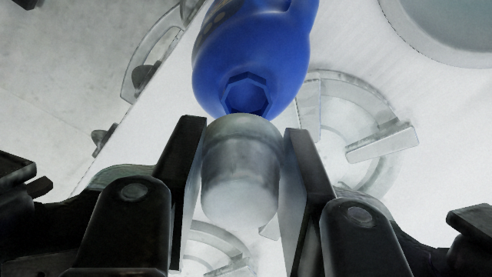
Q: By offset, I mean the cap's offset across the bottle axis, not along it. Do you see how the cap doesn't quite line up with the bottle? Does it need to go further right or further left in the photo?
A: It needs to go further right.

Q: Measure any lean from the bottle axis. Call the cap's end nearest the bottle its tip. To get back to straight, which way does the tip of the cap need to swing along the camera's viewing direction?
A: Away from the camera

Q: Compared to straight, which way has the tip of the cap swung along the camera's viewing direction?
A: Toward the camera

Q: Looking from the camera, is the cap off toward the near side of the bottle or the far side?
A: Near side

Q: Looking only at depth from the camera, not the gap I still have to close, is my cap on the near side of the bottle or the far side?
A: It's on the near side.
